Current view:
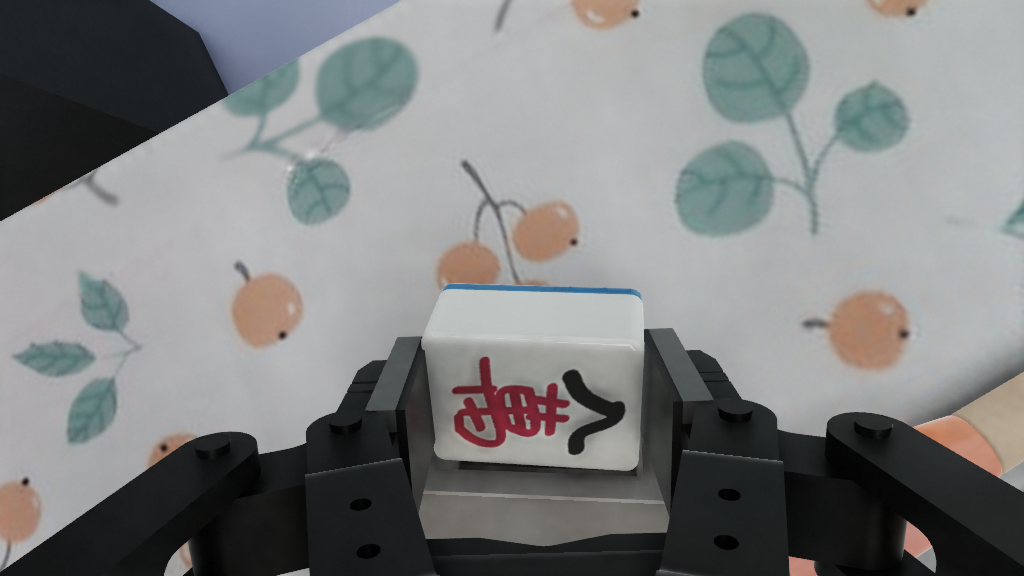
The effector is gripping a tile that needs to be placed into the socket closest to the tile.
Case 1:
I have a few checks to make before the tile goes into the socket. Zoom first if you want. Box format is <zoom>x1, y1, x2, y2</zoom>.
<zoom>380, 150, 790, 560</zoom>
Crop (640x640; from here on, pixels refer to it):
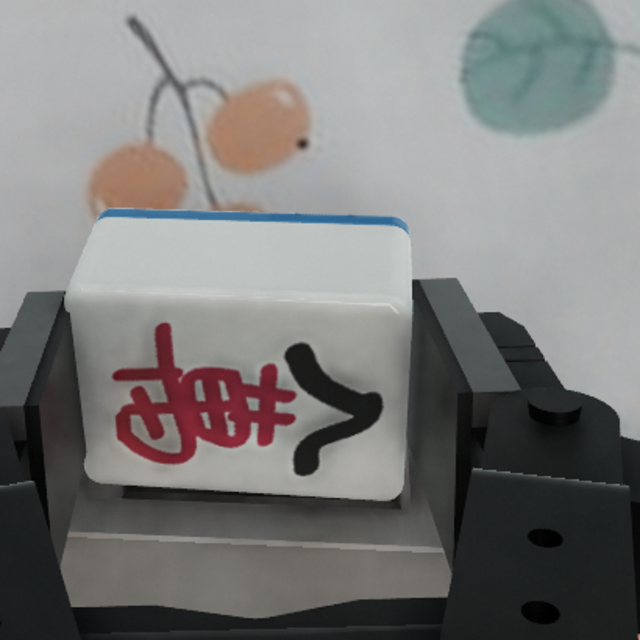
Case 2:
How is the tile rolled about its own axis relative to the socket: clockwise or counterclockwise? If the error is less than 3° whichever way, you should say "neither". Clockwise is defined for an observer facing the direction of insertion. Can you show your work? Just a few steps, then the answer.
Across its leading end, its midline runs from x=101, y=436 to x=400, y=452
Matched to the socket, that would run from x=101, y=438 to x=400, y=450
So it's rolled about 1° clockwise
So: neither
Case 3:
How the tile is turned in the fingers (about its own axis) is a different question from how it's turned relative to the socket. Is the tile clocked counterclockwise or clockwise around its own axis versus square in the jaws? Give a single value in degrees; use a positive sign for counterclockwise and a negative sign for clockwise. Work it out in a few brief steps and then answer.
Across its leading end, its midline runs from x=101, y=436 to x=400, y=452
Square in the fingers, that would run from x=99, y=448 to x=398, y=439
So it's rolled about 7° clockwise
So: -7
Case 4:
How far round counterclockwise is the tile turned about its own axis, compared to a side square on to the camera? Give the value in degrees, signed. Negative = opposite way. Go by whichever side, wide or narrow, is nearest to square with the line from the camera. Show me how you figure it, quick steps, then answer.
Across its leading end, its midline runs from x=101, y=436 to x=400, y=452
Square to the camera, that would run from x=99, y=448 to x=399, y=440
So it's rolled about 7° clockwise
So: -7
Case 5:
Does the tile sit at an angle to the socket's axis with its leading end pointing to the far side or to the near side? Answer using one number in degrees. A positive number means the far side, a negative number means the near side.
1
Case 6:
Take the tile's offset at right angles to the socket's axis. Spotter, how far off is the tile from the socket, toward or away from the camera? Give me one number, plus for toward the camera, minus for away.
+1.5 mm
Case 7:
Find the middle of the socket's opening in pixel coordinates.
x=251, y=448
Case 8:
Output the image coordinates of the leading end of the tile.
x=248, y=444
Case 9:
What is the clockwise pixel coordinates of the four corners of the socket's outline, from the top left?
x=113, y=395, x=404, y=403, x=411, y=509, x=84, y=497
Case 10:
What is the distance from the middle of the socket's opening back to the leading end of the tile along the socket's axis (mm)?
2.0 mm
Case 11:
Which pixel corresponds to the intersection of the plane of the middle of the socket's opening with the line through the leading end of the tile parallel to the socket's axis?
x=249, y=455
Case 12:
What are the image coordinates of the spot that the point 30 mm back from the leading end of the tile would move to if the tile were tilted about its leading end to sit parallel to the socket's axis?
x=241, y=262
